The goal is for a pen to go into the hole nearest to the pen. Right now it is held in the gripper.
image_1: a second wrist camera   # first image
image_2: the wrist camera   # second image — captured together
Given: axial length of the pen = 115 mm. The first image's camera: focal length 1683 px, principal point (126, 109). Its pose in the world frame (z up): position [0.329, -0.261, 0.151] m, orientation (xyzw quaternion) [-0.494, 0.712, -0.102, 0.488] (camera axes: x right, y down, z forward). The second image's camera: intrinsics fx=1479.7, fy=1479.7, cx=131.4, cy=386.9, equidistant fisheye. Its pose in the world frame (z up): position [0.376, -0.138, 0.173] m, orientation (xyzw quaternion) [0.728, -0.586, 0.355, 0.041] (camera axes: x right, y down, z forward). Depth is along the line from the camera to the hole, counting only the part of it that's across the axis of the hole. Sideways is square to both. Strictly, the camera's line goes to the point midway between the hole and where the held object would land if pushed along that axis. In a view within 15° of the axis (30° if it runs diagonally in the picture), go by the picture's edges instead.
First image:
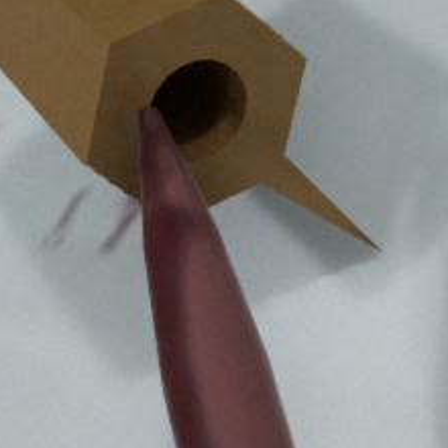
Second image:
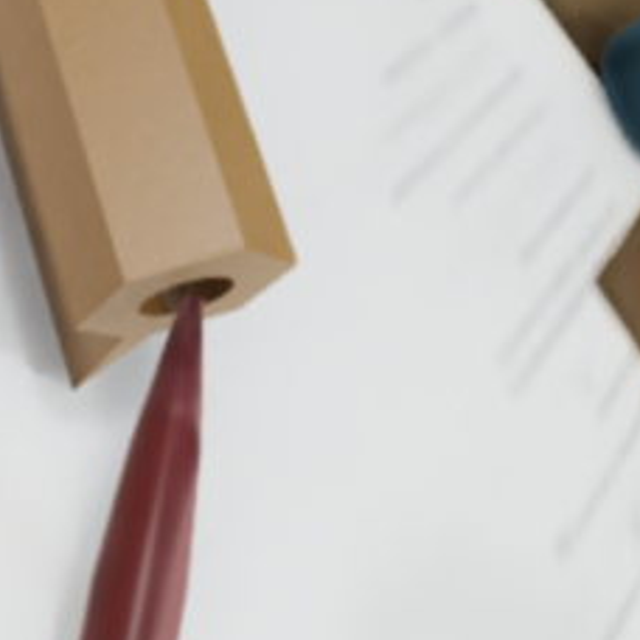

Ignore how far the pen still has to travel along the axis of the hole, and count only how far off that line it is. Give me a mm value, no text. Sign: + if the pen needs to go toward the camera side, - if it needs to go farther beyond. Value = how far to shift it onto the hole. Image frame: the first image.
-5.2

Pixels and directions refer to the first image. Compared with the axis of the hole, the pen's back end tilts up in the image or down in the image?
down

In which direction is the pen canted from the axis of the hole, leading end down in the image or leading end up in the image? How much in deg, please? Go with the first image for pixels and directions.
23 deg up

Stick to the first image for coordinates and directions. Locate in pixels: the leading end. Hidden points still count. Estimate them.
(146, 109)

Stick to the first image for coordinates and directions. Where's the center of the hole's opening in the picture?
(198, 110)

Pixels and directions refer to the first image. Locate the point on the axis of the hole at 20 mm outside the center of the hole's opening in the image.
(290, 194)

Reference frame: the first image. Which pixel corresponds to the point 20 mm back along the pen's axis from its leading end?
(191, 279)

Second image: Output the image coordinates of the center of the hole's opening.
(186, 296)

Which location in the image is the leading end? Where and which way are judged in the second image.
(194, 292)

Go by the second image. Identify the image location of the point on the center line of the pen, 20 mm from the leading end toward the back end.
(158, 485)

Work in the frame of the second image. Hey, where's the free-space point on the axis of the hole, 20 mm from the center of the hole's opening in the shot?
(242, 479)

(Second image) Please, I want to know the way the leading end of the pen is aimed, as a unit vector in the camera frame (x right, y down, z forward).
[0.19, -0.94, 0.27]

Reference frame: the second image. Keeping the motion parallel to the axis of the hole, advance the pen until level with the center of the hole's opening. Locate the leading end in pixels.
(189, 278)

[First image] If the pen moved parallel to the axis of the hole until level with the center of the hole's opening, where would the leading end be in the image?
(140, 103)

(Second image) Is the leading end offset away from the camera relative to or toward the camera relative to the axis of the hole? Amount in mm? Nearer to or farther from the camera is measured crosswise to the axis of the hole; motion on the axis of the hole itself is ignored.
6.0 mm toward
